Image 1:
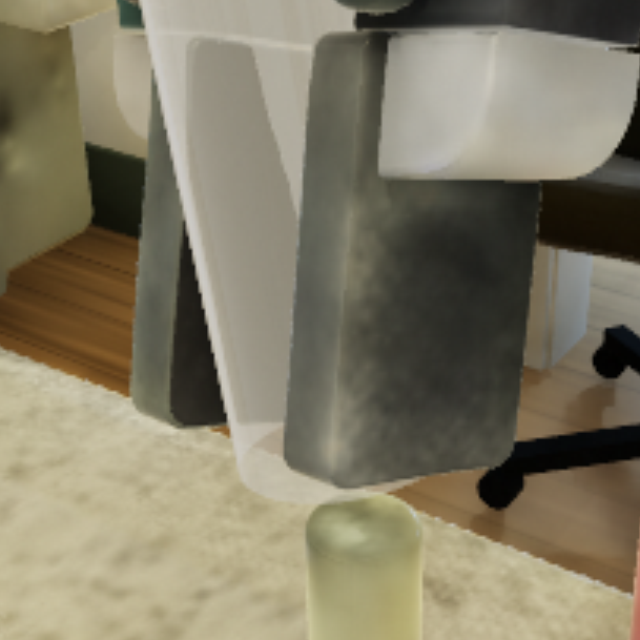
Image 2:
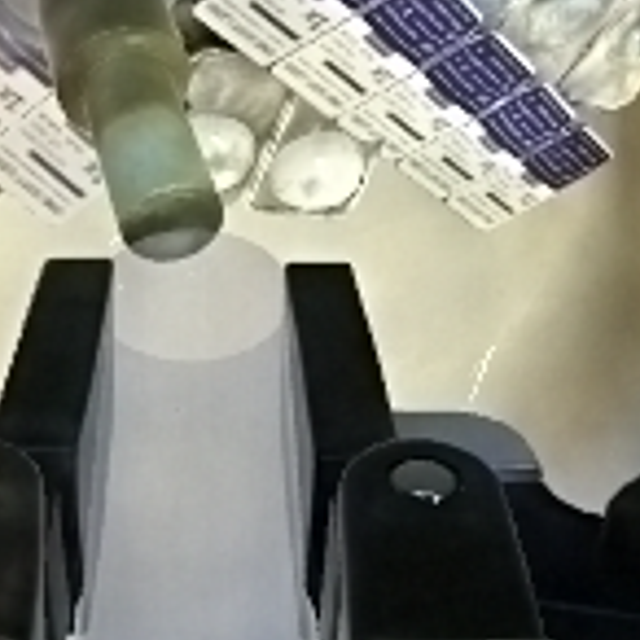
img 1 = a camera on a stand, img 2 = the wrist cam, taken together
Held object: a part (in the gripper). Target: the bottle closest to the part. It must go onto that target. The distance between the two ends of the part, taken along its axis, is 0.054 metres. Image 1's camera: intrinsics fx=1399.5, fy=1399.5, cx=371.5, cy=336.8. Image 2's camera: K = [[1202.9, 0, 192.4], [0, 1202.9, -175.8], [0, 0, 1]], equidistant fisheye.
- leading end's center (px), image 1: (346,451)
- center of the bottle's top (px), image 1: (363,522)
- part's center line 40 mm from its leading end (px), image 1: (273,40)
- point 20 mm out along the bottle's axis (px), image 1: (362,354)
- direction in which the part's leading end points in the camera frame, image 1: [0.15, 0.92, 0.35]
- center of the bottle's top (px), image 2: (175,228)
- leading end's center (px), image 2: (192,298)
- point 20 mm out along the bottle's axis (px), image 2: (219,357)
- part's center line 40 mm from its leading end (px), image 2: (194,623)
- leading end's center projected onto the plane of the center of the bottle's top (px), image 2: (172,240)
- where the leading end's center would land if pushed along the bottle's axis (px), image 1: (348,528)

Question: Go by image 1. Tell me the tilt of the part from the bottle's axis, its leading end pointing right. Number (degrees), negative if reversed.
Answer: 8

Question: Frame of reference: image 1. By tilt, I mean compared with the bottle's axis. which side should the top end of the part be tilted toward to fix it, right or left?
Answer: right

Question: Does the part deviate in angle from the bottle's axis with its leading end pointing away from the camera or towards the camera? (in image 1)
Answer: towards

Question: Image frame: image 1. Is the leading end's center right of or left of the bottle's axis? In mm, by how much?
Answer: left, 1.6 mm
